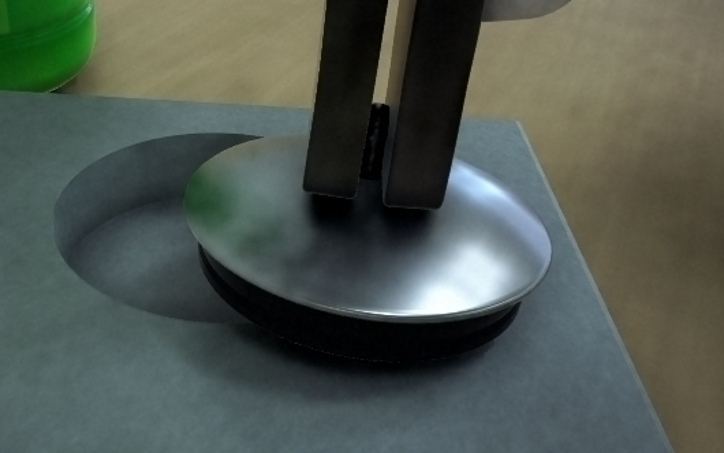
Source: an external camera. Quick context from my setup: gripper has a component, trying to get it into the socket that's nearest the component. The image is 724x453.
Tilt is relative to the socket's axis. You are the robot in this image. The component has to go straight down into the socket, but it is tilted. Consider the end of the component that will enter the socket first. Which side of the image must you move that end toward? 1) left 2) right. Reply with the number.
2
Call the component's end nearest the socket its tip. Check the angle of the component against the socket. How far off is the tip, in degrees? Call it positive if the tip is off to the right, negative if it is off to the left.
-2°
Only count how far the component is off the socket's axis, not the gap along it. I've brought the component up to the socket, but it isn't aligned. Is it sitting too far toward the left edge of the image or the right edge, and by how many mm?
The right edge, 21 mm
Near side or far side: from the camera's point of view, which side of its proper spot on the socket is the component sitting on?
Near side
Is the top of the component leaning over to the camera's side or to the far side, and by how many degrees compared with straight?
To the far side, 4 degrees.
